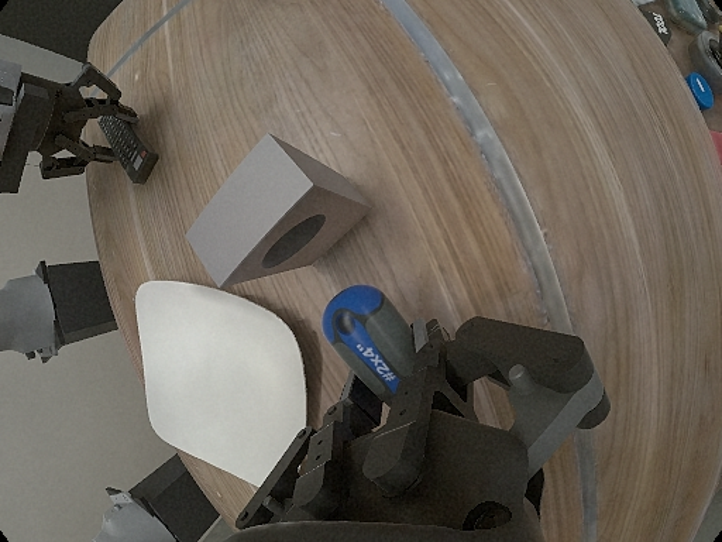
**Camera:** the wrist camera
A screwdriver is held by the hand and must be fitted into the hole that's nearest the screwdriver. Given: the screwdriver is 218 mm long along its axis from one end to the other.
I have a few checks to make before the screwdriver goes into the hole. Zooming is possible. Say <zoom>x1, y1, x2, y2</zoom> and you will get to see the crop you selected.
<zoom>190, 180, 420, 410</zoom>
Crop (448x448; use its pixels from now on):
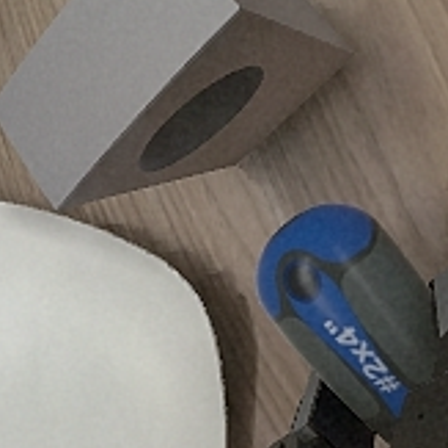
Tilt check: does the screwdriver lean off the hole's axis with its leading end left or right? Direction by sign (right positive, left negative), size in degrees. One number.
1
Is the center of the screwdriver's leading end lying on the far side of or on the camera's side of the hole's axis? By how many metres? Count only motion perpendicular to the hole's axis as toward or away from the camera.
Unclear from this view: probably between 0.011 m to the camera's side and 0.001 m to the far side. A closer look or another angle would help.
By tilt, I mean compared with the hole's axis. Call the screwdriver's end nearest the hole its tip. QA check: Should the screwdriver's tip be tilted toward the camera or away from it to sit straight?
The tip should be tilted 2° toward the camera.
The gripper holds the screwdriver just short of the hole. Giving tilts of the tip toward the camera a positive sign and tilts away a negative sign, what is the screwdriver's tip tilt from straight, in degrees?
-2°
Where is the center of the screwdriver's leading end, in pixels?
[286, 222]
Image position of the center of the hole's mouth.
[202, 120]
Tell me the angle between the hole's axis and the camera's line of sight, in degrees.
74
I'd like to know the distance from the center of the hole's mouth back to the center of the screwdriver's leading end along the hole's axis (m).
0.036
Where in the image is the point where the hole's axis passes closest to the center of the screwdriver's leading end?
[285, 224]
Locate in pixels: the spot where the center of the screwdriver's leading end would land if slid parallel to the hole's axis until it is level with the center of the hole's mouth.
[201, 117]
